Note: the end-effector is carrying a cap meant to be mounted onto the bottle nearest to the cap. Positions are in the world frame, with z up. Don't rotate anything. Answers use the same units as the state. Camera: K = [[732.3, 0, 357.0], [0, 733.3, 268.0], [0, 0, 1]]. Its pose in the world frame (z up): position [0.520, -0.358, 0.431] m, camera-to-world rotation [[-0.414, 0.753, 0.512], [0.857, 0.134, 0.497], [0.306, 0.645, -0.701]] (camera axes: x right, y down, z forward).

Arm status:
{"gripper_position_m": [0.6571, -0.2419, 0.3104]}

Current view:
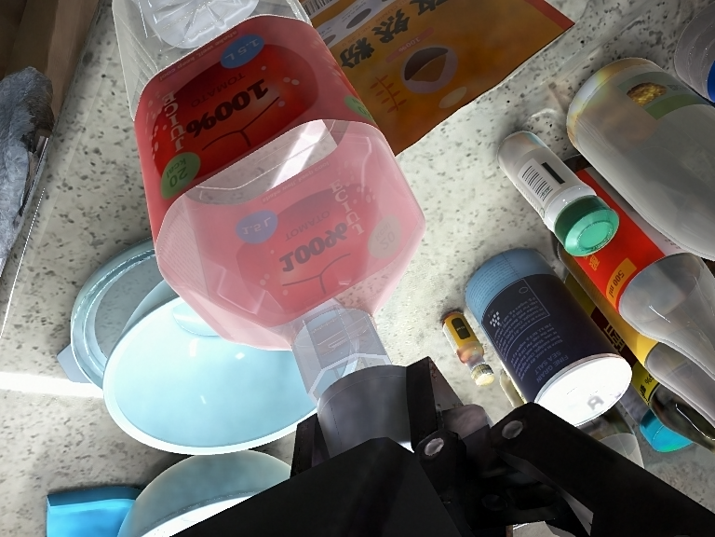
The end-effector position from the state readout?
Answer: [0.6571, -0.2419, 0.3104]
